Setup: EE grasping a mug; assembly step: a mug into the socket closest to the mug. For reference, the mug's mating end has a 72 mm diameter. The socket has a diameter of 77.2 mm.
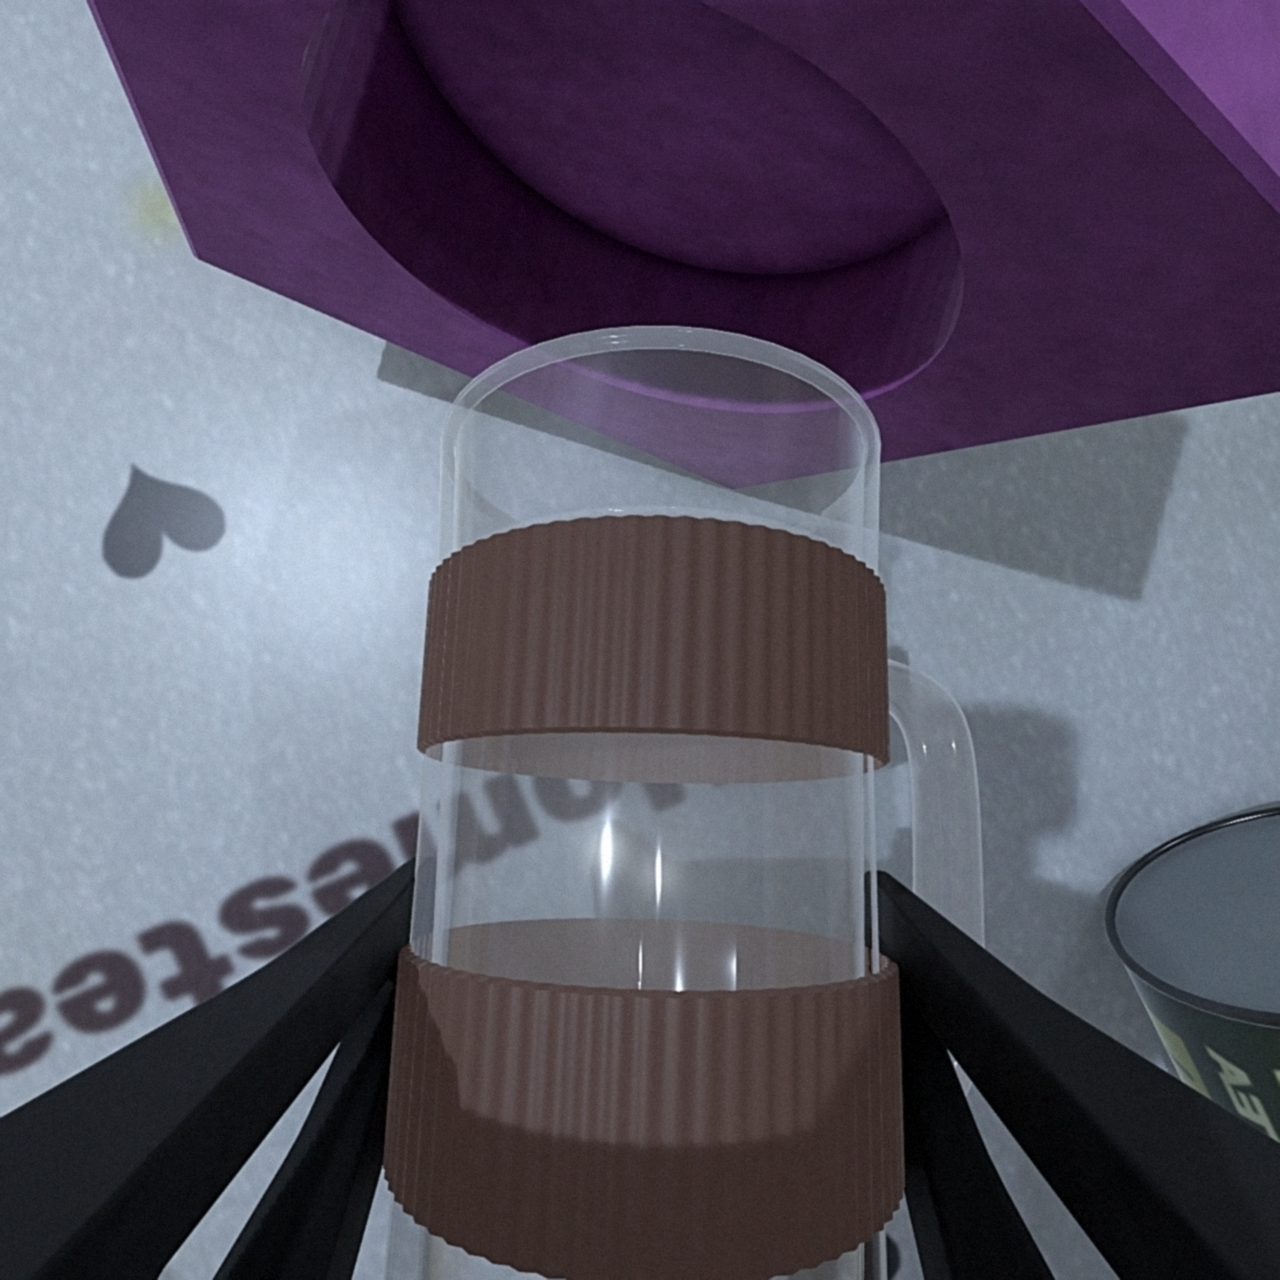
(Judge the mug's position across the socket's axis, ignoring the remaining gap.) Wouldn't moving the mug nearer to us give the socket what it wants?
Yes
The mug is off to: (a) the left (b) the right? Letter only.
b
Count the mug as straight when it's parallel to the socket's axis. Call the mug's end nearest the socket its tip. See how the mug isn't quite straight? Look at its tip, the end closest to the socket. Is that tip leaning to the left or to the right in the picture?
Left
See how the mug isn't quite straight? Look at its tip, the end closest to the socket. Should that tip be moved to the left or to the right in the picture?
Right
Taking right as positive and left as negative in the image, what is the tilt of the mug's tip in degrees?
-13°
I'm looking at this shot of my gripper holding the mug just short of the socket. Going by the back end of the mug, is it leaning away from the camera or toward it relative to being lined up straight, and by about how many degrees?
Toward the camera, 16°
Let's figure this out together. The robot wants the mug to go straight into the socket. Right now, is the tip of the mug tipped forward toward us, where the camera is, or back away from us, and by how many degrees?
Back away from us, 16 degrees.
